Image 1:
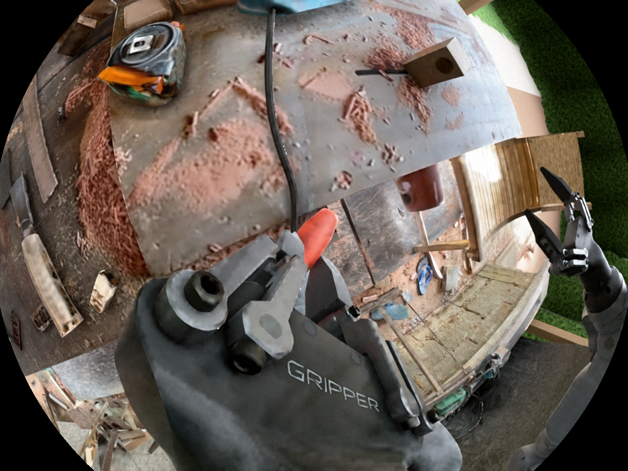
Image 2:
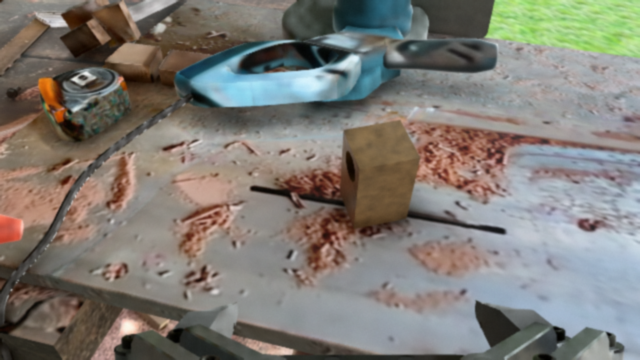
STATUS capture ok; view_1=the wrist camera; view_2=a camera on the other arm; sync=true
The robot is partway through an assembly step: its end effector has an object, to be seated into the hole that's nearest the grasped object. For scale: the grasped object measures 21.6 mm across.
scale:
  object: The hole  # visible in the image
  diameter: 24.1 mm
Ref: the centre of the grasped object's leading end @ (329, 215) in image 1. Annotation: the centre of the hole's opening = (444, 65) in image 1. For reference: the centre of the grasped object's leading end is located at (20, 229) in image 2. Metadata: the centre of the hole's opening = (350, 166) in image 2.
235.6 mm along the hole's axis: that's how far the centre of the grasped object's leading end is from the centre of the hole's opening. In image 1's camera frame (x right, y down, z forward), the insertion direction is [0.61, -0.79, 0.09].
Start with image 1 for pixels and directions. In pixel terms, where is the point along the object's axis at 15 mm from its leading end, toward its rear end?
(318, 231)
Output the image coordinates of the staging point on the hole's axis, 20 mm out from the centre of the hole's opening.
(439, 71)
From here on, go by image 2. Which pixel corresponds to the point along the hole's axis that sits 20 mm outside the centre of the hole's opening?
(325, 171)
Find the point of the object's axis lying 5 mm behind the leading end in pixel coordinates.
(12, 229)
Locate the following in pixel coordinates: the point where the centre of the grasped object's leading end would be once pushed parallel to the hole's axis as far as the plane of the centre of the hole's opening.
(350, 167)
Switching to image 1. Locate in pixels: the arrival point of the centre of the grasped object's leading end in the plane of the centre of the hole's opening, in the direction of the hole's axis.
(444, 66)
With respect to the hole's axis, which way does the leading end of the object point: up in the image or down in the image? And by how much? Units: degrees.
15° down
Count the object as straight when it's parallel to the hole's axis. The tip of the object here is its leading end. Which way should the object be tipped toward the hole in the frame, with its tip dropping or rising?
rising
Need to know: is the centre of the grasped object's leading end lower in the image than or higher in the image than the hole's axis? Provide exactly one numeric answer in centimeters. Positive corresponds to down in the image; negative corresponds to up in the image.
+0.06
